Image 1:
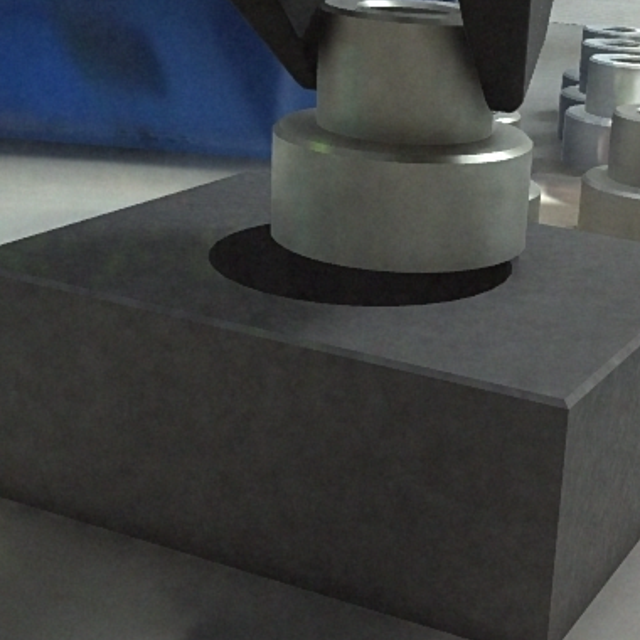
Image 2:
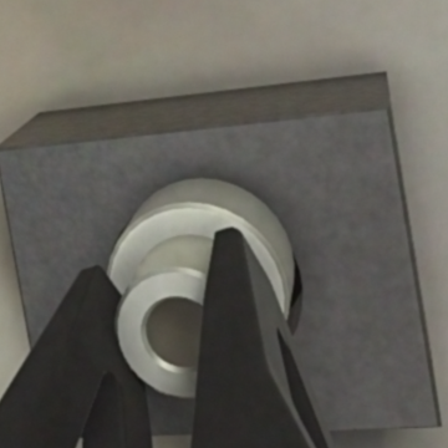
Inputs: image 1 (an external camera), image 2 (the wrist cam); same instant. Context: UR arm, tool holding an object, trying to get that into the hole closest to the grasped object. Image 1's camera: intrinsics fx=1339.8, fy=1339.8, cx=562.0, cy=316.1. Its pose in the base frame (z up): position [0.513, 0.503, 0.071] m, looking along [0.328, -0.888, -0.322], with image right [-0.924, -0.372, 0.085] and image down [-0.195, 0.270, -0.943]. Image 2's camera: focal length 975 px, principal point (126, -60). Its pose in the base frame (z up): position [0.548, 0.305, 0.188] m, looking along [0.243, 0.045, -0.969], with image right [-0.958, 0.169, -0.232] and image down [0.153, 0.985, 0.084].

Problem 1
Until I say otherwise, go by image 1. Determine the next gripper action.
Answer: Shift the object 4 mm to the left and 4 mm nearer to the camera. Then slide it straight in.
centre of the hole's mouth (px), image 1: (362, 257)
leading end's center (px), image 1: (399, 234)
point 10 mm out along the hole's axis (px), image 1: (366, 172)
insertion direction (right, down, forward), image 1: [-0.08, 0.94, 0.32]
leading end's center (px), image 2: (207, 262)
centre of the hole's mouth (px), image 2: (203, 287)
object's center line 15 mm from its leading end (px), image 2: (192, 301)
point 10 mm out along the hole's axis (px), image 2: (193, 313)
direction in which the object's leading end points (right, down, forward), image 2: [0.23, -0.08, 0.97]
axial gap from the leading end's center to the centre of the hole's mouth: 2 mm
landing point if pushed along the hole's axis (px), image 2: (209, 258)
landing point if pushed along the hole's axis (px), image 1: (398, 250)

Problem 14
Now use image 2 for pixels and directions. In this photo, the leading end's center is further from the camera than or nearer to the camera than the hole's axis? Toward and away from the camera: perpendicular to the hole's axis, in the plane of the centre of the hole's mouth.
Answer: nearer

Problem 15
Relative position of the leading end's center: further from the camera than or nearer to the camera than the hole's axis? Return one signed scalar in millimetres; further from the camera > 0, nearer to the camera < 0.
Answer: -5
